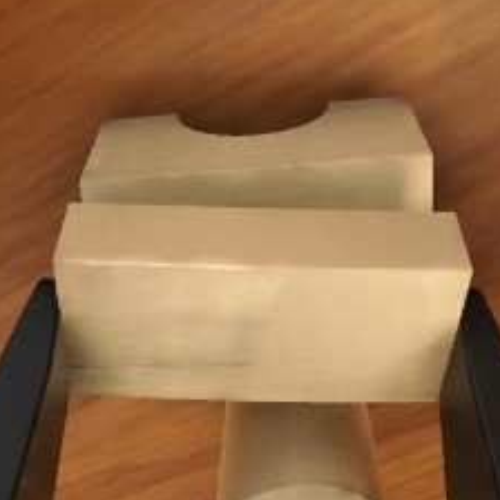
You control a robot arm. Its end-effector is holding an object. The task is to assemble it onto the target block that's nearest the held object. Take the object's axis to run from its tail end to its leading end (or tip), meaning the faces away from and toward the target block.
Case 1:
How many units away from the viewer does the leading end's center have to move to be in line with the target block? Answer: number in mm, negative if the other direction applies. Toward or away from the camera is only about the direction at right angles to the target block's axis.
0.5
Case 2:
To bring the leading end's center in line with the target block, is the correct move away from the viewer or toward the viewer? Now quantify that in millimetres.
0.5 mm away
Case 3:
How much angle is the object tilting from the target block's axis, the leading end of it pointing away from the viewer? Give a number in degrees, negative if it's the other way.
-9
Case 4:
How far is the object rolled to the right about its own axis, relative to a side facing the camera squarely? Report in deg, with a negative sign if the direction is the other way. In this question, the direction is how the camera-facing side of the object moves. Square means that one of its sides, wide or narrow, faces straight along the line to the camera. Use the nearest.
4
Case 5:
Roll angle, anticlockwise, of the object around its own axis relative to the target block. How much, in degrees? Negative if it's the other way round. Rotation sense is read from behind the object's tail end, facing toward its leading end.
-7
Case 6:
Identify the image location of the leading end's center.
(259,278)
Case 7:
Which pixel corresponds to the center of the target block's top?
(260,244)
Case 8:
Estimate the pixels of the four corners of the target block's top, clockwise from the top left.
(75,180), (434,152), (431,301), (103,324)
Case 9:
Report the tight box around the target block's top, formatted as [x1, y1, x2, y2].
[75, 152, 434, 324]
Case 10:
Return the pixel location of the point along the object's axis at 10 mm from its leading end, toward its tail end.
(260,320)
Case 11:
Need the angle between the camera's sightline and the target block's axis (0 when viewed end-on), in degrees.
30
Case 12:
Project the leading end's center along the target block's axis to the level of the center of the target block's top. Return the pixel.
(258,242)
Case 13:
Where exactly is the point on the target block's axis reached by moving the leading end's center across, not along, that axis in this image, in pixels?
(261,280)
